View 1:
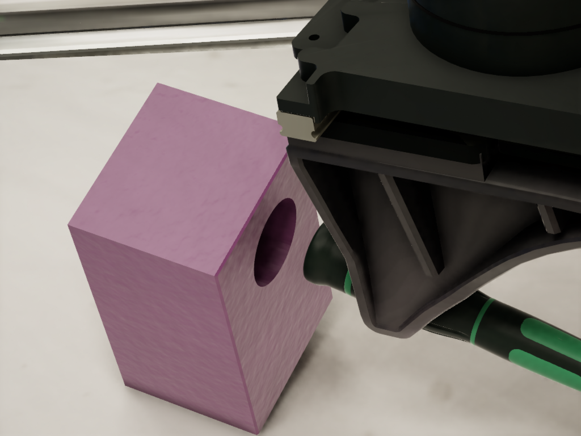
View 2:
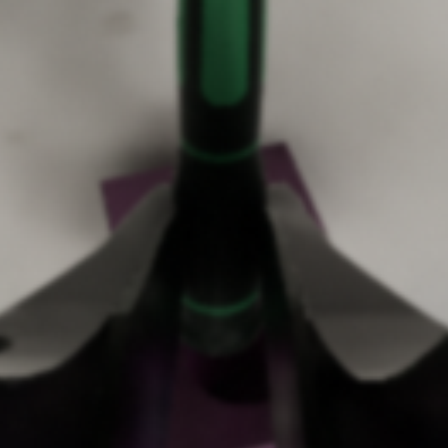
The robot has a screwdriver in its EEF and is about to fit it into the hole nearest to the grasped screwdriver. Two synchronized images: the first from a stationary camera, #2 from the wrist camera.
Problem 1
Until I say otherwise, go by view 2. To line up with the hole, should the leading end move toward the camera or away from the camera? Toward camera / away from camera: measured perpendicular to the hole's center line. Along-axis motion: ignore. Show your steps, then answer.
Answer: View 2: leading end at [217, 321], hole at [245, 353]
View 1: leading end at [317, 246], hole at [275, 242]
Let g be the gap along the axis, d the offset away from view 2's camera, and s the offset to the right in view 2
s ≈ -5.2 mm
In view 2 it looks 6.7 mm out along the axis: 0.52 g + 0.85 d + 0.02 s = 6.7
In view 1 it looks 10.8 mm out along the axis: 0.94 g + 0.26 d - 0.22 s = 10.8
Solving: g = 9.7 mm, d = 2.1 mm
Final answer: toward
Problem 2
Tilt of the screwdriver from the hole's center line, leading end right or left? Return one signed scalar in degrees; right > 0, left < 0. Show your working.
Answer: Leading end at [217, 321]
50 mm back along its center line: [220, 124]
If it were straight, that would be at [199, 139]
The difference has a component of 21.5 px right
At about 6.48 px/mm, that's 21.5 / 6.48 = 3.3 mm
Its back end leans asin(3.3 / 50) = 4° that way, so its leading end points left
Final answer: -4
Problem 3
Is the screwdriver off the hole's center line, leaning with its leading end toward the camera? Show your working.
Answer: If it were straight, the screwdriver would be seen about 34° from end-on
It's seen about 37° from end-on
Its back end leans 37 - 34 = 3° away from the camera, so its leading end points toward the camera
Final answer: yes
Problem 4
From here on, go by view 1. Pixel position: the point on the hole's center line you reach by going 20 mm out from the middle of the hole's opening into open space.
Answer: [345, 266]
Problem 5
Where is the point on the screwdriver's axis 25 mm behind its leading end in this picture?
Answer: [402, 284]
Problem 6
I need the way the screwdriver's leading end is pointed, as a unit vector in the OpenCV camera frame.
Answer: [-0.86, -0.39, 0.33]
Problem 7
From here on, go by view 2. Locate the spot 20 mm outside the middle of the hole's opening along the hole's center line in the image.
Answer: [242, 298]
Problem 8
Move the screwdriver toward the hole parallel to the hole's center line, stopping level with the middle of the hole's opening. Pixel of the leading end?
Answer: [219, 346]
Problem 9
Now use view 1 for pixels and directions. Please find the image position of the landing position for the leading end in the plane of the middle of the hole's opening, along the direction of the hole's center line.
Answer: [284, 235]
